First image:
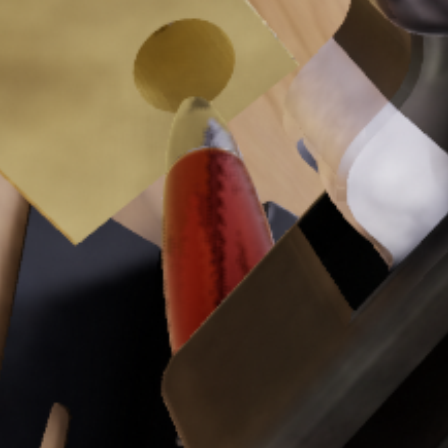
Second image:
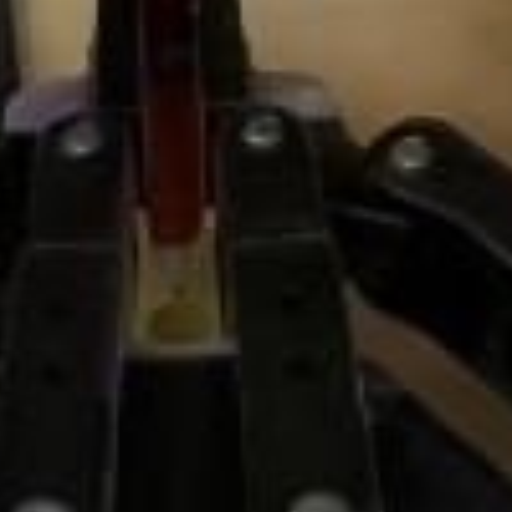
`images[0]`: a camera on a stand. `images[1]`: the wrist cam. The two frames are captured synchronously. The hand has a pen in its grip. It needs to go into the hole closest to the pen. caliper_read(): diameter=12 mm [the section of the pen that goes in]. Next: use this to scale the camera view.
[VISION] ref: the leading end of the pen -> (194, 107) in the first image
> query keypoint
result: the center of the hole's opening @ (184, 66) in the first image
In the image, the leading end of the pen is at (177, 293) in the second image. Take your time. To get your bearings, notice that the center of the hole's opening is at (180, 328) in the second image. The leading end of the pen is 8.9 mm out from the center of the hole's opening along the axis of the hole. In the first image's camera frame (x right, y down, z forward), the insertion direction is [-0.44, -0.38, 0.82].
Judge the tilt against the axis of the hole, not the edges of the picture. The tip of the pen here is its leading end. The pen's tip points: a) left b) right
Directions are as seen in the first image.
b

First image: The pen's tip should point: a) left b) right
a

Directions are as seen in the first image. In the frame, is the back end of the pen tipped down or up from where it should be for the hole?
down
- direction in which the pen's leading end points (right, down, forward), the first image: [-0.26, -0.53, 0.81]
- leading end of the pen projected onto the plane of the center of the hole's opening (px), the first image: (175, 78)
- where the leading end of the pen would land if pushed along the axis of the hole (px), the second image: (179, 320)

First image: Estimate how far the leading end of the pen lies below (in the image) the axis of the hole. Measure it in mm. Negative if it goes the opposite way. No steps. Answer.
1.5
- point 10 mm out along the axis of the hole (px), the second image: (178, 298)
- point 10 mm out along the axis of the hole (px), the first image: (206, 98)
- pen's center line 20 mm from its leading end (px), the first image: (210, 205)
